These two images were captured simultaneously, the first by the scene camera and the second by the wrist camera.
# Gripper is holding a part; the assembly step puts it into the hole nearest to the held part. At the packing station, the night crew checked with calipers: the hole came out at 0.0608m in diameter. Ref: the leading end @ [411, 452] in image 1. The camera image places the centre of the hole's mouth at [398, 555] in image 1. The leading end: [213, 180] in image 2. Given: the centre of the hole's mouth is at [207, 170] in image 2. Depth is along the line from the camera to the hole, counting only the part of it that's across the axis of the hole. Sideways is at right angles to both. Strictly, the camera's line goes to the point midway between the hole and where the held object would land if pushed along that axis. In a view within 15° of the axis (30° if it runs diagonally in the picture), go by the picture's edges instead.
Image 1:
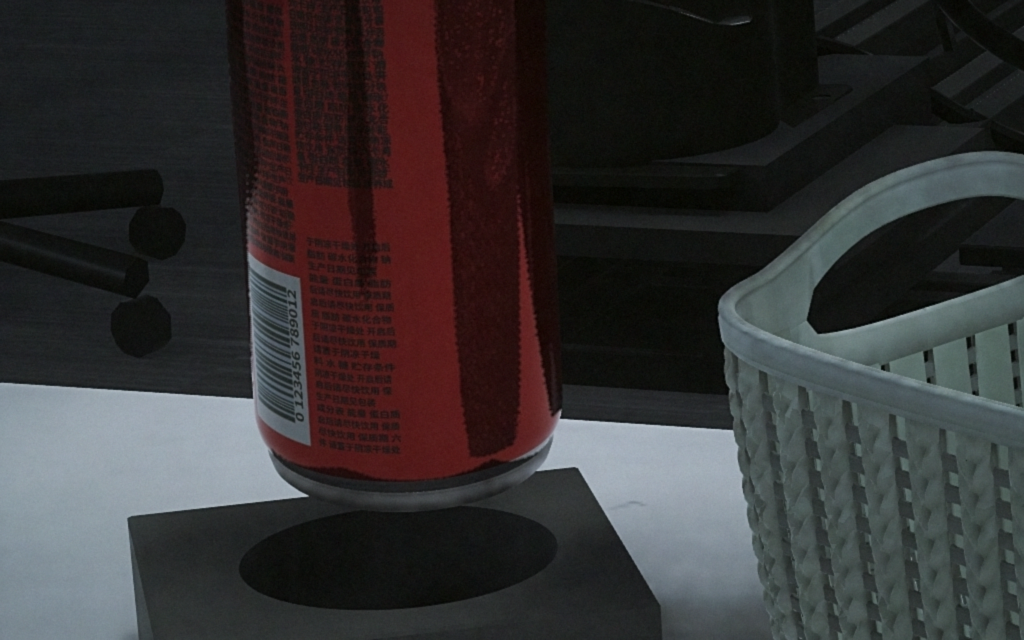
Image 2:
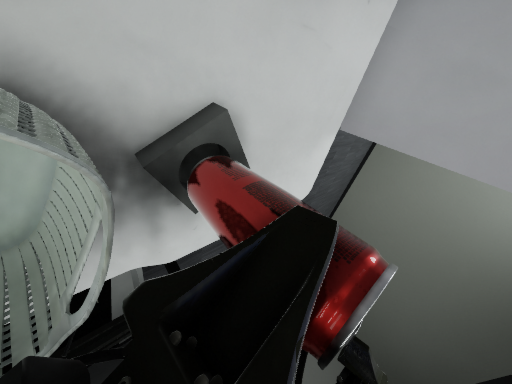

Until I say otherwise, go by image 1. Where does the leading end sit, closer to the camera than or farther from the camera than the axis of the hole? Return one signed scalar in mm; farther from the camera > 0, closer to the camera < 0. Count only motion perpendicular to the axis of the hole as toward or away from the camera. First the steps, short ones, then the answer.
Image 1: leading end at [411, 452], hole at [398, 555]
Image 2: leading end at [213, 180], hole at [207, 170]
Let g be the gap along the axis, d the offset away from image 1's camera, and s the offset to the right in image 1
s ≈ 3.9 mm
In image 1 it looks 19.2 mm out along the axis: 0.95 g + 0.32 d = 19.2
In image 2 it looks 11.5 mm out along the axis: 0.65 g + 0.73 d - 0.21 s = 11.5
Solving: g = 20.7 mm, d = -1.6 mm
=> -1.6
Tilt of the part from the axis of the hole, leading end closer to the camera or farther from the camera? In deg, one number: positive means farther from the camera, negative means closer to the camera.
8
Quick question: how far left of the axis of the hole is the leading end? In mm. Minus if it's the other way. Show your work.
Leading end at [411, 452], hole at [398, 555]
Gap along the axis ≈ 20.9 mm
Pushed straight in, it lands at [419, 556]
Its miss has a component of 20.4 px right
Scale that way ≈ 5.27 px/mm
Offset = 20.4 / 5.27 = 3.9 mm
=> -3.9
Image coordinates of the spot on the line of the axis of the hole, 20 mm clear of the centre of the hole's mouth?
[390, 455]
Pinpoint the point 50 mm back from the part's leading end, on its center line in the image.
[398, 205]
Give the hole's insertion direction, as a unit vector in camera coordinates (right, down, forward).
[0.06, 0.96, 0.27]
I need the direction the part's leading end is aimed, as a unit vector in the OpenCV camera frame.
[0.04, 0.92, 0.40]
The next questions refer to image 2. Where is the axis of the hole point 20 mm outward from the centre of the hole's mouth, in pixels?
[216, 179]
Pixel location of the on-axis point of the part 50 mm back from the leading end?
[241, 205]
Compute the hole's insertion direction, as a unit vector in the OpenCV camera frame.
[-0.65, -0.53, 0.55]
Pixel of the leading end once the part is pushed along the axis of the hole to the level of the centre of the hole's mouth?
[203, 171]
